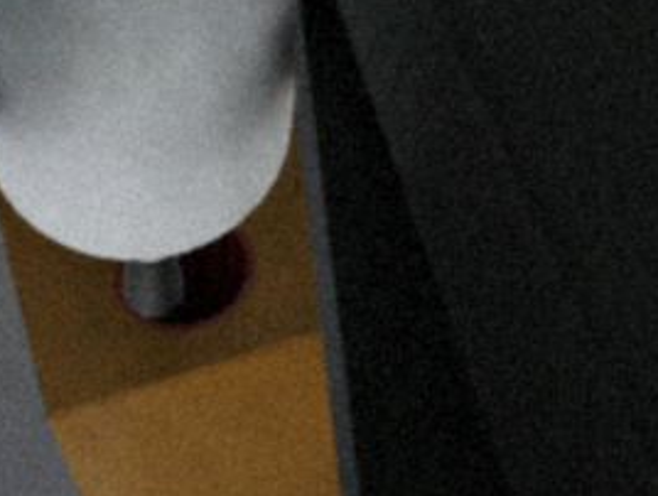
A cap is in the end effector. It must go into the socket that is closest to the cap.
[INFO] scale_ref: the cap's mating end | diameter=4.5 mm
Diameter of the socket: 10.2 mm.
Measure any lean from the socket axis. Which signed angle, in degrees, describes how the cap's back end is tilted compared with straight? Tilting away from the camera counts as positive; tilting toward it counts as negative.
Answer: -15.8°
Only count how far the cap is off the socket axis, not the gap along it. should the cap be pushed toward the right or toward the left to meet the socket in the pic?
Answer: toward the right
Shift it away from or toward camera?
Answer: Away
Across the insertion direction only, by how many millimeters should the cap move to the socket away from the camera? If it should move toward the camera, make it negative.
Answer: +5.0 mm
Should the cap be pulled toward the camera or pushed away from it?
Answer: pushed
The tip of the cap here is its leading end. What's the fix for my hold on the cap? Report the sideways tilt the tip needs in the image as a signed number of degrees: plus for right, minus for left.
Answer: 4.2°
